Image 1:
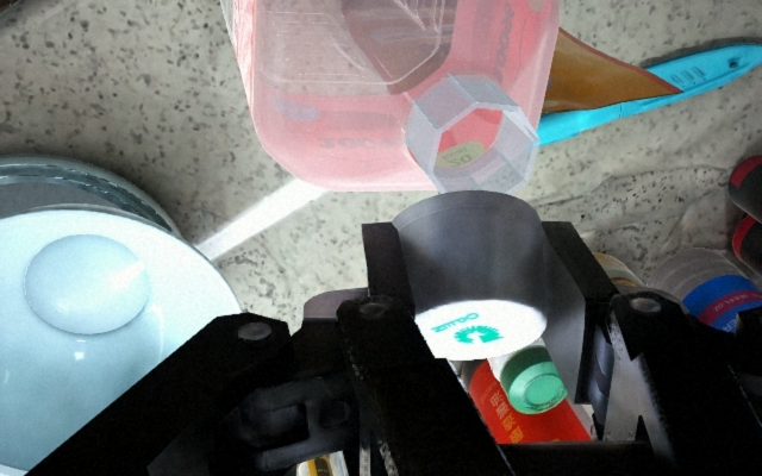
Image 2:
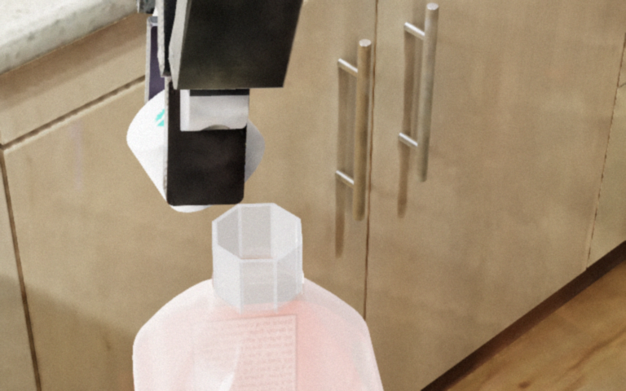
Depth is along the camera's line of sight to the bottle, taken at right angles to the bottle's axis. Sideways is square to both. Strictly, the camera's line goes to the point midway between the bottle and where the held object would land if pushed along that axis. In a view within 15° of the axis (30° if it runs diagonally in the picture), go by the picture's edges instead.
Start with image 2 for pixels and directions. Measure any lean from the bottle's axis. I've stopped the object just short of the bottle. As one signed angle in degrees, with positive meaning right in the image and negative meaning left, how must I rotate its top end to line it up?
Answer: 31.0°

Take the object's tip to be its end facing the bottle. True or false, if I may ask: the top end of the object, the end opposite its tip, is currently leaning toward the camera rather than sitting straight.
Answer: False

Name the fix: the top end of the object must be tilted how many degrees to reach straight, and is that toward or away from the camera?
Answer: 4.7 degrees toward the camera

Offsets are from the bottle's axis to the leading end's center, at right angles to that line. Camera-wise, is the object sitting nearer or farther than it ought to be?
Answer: farther

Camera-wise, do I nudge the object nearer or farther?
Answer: nearer

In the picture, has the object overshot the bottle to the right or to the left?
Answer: It has overshot to the left.

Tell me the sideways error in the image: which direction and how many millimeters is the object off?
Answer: Left, 11 mm
